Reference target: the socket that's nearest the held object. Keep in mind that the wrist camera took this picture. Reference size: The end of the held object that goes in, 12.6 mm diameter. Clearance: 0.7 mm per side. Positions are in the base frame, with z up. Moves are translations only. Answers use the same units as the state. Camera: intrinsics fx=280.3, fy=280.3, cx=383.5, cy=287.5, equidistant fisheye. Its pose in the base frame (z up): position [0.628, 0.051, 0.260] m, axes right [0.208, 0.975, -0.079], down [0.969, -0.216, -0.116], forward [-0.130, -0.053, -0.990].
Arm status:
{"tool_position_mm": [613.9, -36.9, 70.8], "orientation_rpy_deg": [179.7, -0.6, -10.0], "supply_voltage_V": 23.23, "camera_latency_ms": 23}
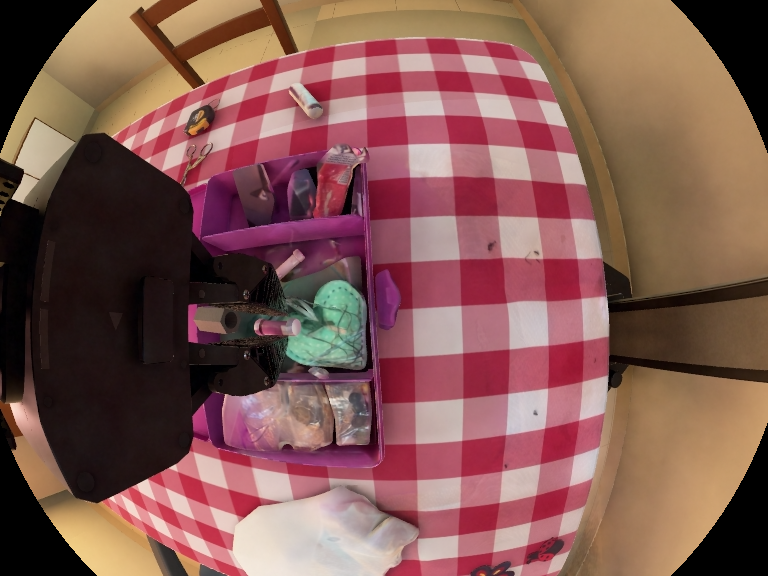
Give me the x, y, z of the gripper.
[613.9, -36.9, 70.8]
